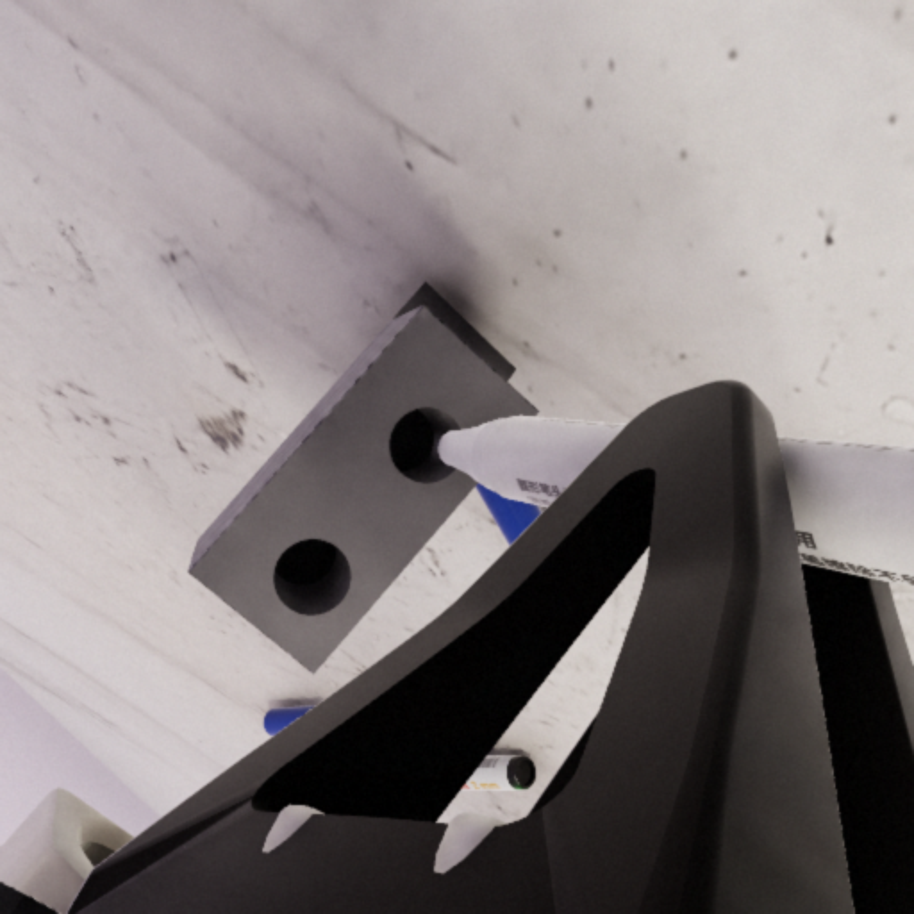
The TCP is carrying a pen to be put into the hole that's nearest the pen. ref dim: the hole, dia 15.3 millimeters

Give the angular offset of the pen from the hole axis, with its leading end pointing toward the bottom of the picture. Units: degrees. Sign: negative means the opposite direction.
-1
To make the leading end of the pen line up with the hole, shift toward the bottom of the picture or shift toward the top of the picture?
Down
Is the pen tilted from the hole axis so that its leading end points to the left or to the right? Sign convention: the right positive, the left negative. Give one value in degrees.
-16
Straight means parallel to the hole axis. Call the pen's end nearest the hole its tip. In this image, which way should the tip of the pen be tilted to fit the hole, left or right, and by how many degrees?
Right, 16 degrees
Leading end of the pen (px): [440, 446]
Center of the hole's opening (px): [427, 445]
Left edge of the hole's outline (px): [389, 445]
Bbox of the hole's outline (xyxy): [389, 407, 463, 482]
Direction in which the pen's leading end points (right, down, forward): [-0.46, -0.08, 0.88]
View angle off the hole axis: 10°
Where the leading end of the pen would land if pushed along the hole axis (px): [415, 439]
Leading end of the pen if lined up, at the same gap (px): [452, 452]
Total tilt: 16°
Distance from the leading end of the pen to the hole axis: 3 mm
